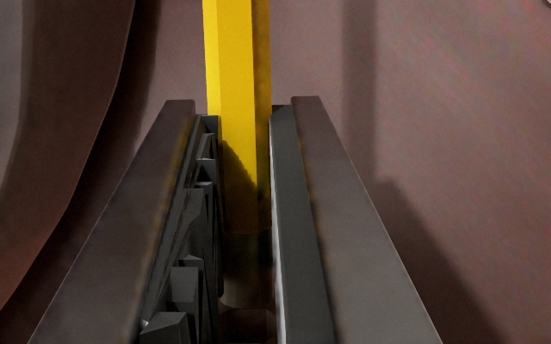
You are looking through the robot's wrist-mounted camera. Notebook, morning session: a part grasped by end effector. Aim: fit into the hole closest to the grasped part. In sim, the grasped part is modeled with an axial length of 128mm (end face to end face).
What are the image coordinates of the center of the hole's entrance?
(244, 325)

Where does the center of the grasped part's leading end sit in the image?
(246, 297)

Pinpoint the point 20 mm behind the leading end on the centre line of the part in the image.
(241, 149)

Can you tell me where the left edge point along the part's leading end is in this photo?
(219, 298)

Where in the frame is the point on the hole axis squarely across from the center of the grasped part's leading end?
(244, 310)

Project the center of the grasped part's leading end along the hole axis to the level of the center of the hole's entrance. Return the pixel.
(247, 310)

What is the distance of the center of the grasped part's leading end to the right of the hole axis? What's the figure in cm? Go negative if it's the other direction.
0.0

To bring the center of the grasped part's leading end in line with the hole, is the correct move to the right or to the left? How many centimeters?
0.0 cm

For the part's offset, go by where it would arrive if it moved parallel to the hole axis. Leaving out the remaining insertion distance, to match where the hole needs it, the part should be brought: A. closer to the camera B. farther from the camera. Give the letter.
A

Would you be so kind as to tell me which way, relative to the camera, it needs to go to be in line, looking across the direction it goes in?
Toward the camera
